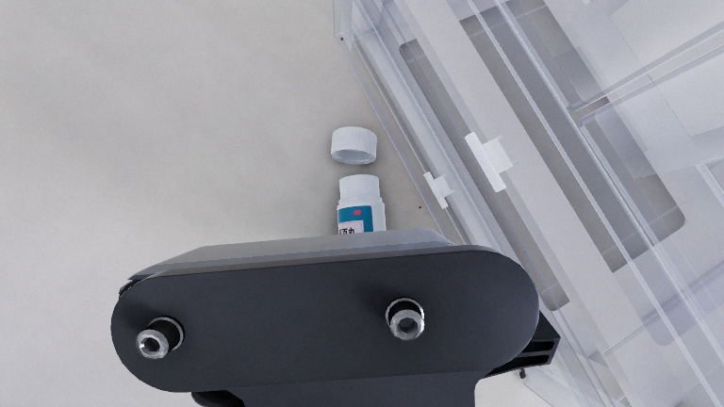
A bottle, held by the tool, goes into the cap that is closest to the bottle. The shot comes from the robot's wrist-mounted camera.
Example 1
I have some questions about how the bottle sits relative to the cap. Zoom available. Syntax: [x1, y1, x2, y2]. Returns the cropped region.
[300, 120, 440, 260]
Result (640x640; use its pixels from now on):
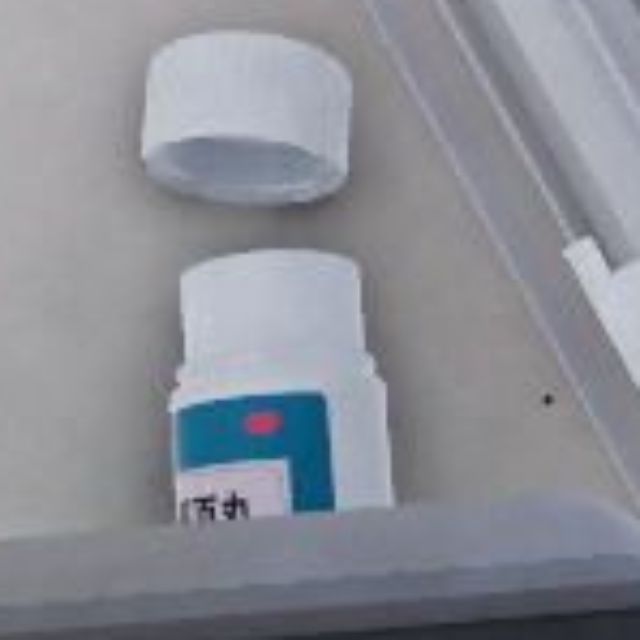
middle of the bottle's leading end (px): [269, 275]
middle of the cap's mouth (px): [243, 171]
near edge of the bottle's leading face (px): [272, 250]
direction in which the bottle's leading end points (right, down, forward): [-0.07, -0.98, 0.17]
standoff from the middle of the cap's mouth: 18 mm
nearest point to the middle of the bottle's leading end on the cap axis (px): [236, 271]
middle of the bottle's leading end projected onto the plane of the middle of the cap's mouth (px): [276, 177]
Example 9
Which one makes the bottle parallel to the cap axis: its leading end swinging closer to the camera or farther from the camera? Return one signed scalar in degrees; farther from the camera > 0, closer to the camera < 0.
-1
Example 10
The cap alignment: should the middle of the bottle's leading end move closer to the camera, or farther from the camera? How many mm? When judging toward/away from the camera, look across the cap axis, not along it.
Unclear from this view: somewhere between 10 mm closer and 0 mm. A closer look or another angle would help.
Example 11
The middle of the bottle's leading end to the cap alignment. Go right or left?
left
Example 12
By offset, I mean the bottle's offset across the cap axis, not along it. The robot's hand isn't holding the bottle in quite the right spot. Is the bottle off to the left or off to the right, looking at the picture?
It's off to the right.
